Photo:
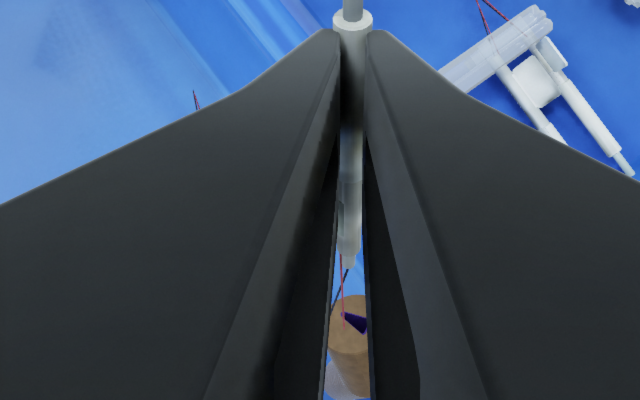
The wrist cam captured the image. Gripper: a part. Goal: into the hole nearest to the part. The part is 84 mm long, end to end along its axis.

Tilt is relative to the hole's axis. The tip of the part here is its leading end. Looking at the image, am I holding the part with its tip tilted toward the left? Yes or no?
Yes

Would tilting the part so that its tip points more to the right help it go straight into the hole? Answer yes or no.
yes

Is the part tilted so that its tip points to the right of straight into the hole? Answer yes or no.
no

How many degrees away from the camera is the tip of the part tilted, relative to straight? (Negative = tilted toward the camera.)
7°

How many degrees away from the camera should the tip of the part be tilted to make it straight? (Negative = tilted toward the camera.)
-7°

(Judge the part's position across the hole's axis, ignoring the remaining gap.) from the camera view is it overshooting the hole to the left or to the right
to the left

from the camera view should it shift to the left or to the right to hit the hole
to the right

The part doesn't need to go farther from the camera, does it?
Yes, it does.

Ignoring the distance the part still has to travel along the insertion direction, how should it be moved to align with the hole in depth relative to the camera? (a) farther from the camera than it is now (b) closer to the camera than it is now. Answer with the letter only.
a
